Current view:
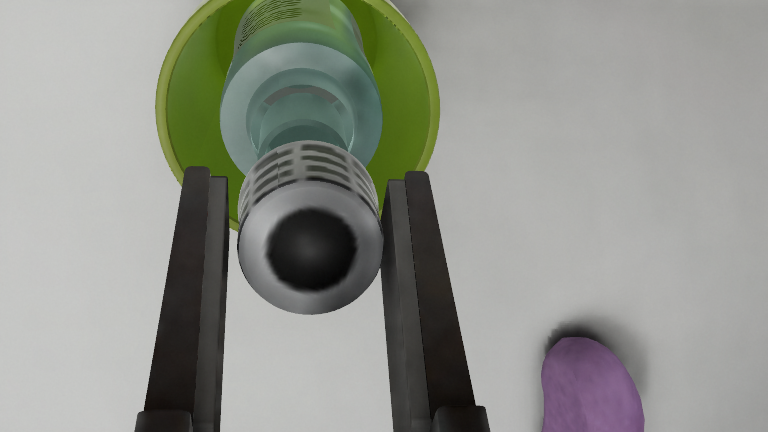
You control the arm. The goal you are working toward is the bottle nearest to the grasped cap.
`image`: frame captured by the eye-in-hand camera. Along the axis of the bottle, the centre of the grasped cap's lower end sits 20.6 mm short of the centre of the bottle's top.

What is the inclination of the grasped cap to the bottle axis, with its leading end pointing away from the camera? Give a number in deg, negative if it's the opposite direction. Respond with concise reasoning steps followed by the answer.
Leading end at (308, 207)
20 mm back along its center line: (311, 243)
If it were straight, that would be at (311, 251)
The difference has a component of 7.6 px toward the camera
At about 5.13 px/mm, that's 7.6 / 5.13 = 1.5 mm
Its rear end leans asin(1.5 / 20) = 4° that way, so its leading end points away from the camera
Answer: 4

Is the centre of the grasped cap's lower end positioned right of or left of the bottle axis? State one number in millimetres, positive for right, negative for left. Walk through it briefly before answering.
Leading end at (308, 207), bottle at (303, 163)
Gap along the axis ≈ 20.6 mm
Pushed straight on, it lands at (306, 171)
Its miss has a component of 1.8 px right
Scale that way ≈ 4.61 px/mm
Offset = 1.8 / 4.61 = 0.4 mm
Answer: 0.4

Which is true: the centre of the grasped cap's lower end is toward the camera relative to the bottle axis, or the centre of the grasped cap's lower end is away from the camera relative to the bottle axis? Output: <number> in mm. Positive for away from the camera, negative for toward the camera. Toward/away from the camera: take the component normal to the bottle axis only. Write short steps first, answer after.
Leading end at (308, 207), bottle at (303, 163)
Gap along the axis ≈ 20.6 mm
Pushed straight on, it lands at (306, 171)
Its miss has a component of 8.5 px away from the camera
Scale that way ≈ 4.32 px/mm
Offset = 8.5 / 4.32 = 2.0 mm
Answer: 2.0

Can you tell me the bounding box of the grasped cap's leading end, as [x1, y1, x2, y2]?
[238, 140, 377, 272]

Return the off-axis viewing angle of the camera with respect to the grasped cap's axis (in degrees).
19

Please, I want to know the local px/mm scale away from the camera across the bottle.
4.3

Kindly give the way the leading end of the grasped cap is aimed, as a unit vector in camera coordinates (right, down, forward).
[-0.10, -0.32, 0.94]

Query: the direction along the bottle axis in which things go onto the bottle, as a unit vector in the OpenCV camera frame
[-0.10, -0.39, 0.91]

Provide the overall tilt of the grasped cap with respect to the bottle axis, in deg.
4
